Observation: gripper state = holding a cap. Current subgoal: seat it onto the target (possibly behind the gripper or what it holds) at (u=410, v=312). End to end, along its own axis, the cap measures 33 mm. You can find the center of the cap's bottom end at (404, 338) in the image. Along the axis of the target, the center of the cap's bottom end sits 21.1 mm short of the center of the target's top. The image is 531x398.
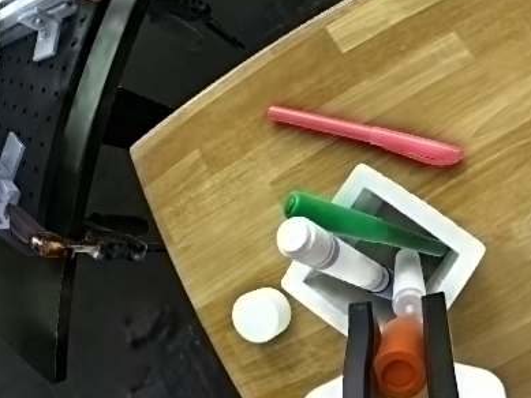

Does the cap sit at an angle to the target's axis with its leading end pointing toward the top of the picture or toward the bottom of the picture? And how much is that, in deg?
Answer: 1° up
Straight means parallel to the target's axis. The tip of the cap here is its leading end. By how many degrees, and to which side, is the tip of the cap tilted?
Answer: 2° to the left
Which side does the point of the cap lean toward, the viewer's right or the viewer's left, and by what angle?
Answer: The viewer's left, 2°
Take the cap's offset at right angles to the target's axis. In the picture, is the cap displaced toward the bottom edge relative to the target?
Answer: Yes
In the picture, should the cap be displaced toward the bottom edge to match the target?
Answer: No
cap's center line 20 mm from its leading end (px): (401, 359)
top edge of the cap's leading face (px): (405, 315)
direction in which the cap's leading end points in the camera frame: [0.13, 0.03, 0.99]
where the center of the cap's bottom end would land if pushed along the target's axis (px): (408, 323)
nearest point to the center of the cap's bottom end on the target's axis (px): (406, 326)
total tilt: 2°
